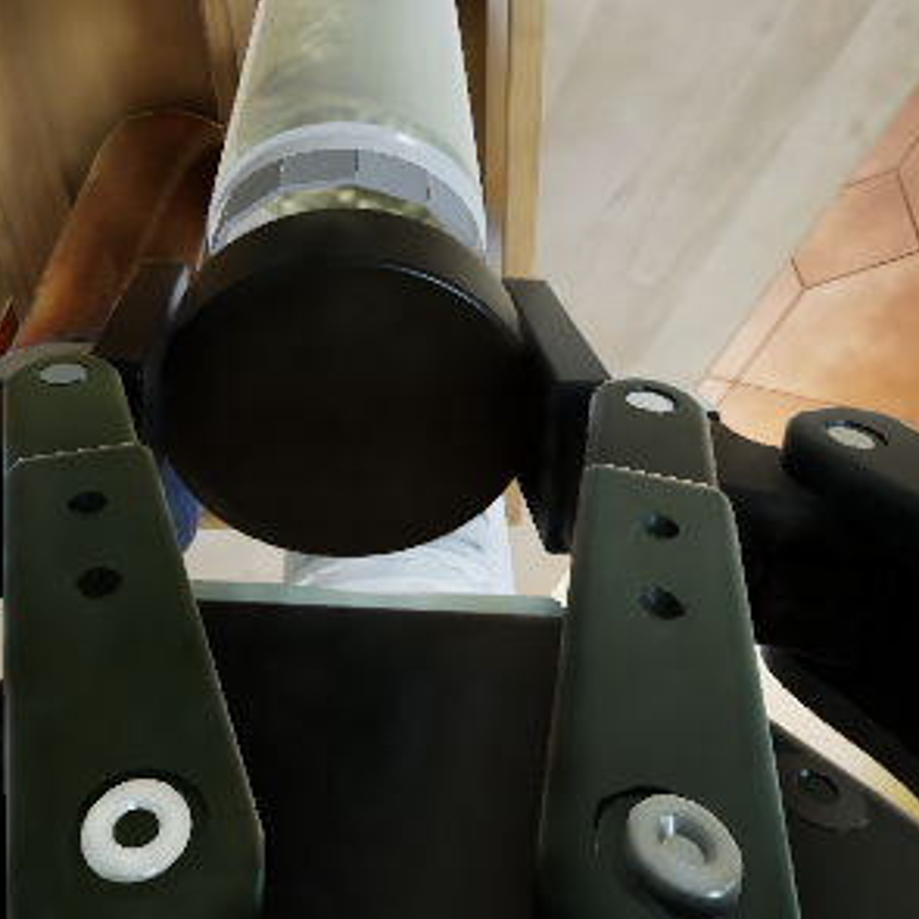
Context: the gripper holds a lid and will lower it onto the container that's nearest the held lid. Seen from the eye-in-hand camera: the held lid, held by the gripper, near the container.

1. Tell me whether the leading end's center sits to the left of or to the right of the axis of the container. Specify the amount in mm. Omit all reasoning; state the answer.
right, 1 mm
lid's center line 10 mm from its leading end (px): (345, 408)
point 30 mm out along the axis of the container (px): (337, 449)
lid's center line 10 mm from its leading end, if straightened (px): (343, 416)
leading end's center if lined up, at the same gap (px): (340, 368)
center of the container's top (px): (343, 286)
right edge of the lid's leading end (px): (521, 363)
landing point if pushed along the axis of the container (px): (348, 276)
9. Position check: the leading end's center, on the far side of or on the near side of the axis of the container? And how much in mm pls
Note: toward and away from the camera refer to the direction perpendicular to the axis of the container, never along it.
near side, 2 mm
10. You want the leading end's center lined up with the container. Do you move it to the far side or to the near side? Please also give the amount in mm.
far side, 2 mm
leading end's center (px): (345, 358)
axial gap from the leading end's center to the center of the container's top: 16 mm
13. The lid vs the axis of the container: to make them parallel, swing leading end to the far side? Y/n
no
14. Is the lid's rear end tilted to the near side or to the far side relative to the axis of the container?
near side
